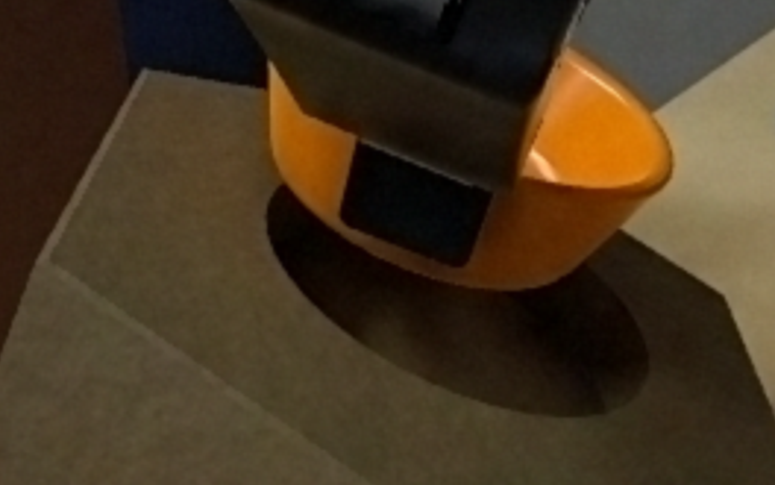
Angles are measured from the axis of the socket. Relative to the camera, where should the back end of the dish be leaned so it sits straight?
Away from the camera

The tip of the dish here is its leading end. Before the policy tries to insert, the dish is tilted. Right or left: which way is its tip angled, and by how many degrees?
Right, 2 degrees

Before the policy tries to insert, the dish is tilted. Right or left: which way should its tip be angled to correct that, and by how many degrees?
Left, 2 degrees

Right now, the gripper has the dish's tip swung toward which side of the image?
Right

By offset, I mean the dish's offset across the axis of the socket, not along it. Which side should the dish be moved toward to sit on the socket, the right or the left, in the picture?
right

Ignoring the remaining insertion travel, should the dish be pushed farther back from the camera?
No.

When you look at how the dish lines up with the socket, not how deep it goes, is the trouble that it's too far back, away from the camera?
Yes

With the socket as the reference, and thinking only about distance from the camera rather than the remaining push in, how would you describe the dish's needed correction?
Closer to the camera
